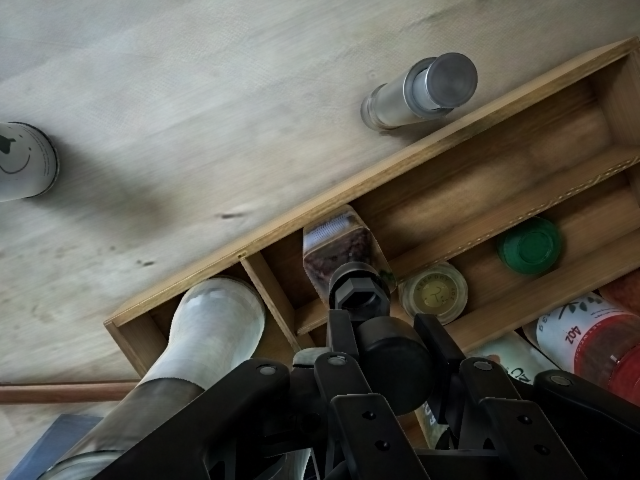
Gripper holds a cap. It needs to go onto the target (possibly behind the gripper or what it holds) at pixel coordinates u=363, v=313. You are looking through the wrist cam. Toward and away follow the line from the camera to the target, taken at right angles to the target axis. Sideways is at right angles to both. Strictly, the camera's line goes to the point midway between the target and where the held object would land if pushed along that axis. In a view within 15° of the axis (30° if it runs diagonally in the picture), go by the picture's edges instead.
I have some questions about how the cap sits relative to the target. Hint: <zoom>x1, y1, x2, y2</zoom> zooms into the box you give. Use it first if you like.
<zoom>280, 230, 460, 410</zoom>
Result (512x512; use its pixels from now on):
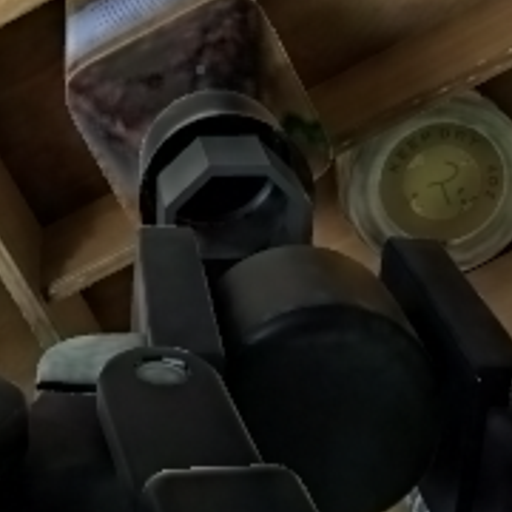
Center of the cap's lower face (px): (295, 347)
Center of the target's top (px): (238, 236)
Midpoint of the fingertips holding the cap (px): (278, 300)
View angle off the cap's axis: 29 degrees
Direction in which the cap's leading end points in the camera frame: [-0.04, -0.22, 0.97]
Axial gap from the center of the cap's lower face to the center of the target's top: 22.7 mm
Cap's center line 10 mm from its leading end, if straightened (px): (310, 386)
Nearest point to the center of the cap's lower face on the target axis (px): (263, 305)
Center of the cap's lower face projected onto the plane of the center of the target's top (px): (266, 273)
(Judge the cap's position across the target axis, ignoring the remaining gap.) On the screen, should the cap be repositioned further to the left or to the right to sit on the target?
It should be repositioned further to the left.
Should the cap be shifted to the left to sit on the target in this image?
Yes
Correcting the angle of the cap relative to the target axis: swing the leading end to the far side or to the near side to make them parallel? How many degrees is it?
Far side, 1 degree
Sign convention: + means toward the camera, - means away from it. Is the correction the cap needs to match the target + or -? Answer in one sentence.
The correction is +.
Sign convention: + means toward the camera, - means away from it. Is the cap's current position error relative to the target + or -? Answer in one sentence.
The error is -.
